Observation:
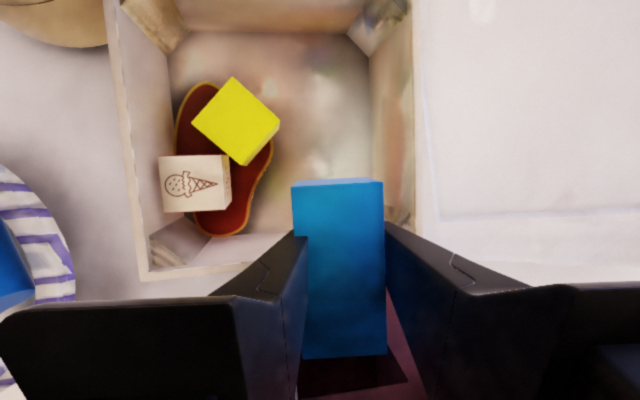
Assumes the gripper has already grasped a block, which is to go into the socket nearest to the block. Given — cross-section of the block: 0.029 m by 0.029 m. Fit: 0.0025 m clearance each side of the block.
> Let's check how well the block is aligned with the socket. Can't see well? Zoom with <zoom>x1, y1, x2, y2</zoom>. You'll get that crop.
<zoom>160, 50, 510, 400</zoom>
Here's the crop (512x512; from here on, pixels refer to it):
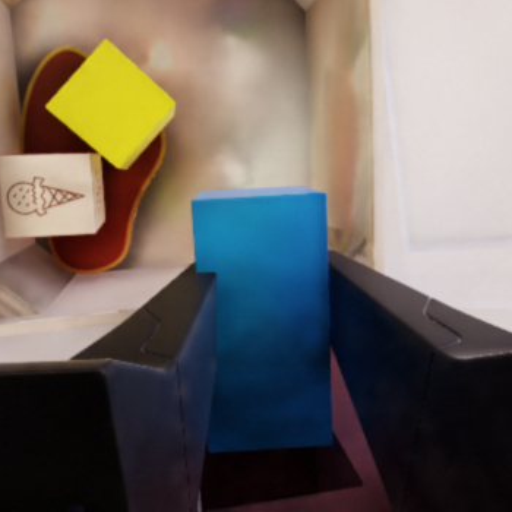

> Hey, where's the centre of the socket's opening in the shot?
(266, 443)

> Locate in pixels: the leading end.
(264, 413)

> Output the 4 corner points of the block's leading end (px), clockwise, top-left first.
(212, 387), (308, 381), (333, 446), (207, 454)

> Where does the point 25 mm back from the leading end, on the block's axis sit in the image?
(260, 323)

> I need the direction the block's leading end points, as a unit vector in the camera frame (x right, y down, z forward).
[0.05, 0.99, 0.13]

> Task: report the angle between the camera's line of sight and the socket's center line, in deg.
54

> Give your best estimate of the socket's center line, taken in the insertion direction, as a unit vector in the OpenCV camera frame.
[0.07, 0.99, 0.13]

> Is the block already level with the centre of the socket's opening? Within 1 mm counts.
yes

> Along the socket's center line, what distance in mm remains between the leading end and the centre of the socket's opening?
0.6 mm

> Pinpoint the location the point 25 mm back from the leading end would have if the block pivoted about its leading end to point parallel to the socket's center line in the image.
(259, 322)

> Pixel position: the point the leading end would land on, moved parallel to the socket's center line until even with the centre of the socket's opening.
(265, 415)

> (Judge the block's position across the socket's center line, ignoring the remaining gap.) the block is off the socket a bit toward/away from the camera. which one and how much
away, 11.4 mm

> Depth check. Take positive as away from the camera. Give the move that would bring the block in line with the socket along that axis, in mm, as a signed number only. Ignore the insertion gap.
-11.4

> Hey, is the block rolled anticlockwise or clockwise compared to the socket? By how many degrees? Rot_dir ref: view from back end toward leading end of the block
6 degrees clockwise

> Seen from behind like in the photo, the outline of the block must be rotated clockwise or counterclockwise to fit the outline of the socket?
counterclockwise

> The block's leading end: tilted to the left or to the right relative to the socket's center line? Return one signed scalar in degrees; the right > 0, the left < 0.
-1

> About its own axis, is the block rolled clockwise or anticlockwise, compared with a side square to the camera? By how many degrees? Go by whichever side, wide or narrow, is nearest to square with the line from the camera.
4 degrees anticlockwise

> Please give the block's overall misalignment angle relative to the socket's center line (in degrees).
1
